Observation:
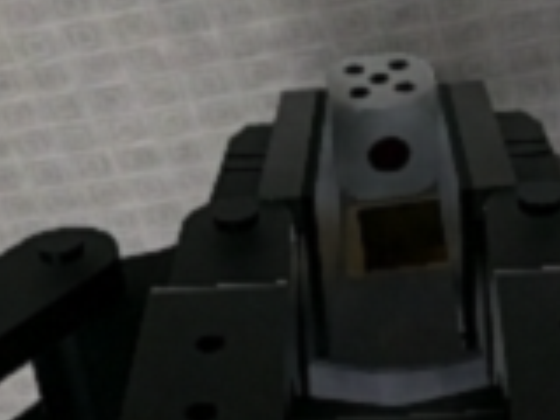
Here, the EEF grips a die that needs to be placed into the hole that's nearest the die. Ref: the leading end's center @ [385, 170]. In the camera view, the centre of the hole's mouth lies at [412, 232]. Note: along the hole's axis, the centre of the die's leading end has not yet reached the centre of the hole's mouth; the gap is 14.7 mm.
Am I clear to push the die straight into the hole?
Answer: No. Swing the die's tail end 5° to the left and 4° further from the camera, pivoting on its leading end. Roll it 6° clockwise, as seen from its tail end. Shift the die 2.7 mm to the right and 3.3 mm further from the camera. Then slide it straight in.
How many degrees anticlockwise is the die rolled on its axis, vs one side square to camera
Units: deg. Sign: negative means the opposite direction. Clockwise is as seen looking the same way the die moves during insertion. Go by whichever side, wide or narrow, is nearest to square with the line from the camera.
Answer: 5
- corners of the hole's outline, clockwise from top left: [355, 209], [465, 195], [474, 258], [355, 273]
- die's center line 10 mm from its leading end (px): [381, 115]
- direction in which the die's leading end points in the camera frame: [0.04, 0.90, 0.43]
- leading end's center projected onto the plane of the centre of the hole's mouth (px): [398, 246]
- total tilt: 6°
